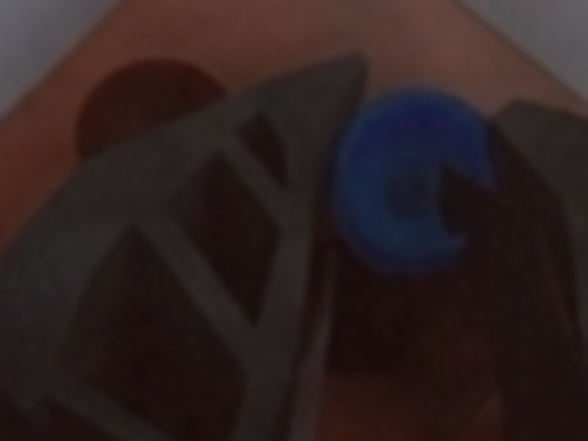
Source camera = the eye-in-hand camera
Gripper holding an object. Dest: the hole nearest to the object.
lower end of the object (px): (396,222)
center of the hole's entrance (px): (352,293)
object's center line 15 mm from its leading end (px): (416,184)
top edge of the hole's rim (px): (355,213)
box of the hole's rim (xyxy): [270, 213, 433, 375]
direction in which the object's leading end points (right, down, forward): [-0.19, 0.33, 0.92]
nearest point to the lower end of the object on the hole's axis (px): (354,288)
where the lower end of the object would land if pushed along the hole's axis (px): (393,227)
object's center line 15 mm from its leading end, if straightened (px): (415,185)
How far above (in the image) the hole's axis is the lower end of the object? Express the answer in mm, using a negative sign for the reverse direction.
7.2
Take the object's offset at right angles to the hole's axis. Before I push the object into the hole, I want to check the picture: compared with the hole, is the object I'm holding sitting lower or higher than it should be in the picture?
higher
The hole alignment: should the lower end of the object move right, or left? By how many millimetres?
left, 4.2 mm
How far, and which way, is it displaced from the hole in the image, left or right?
4.2 mm right
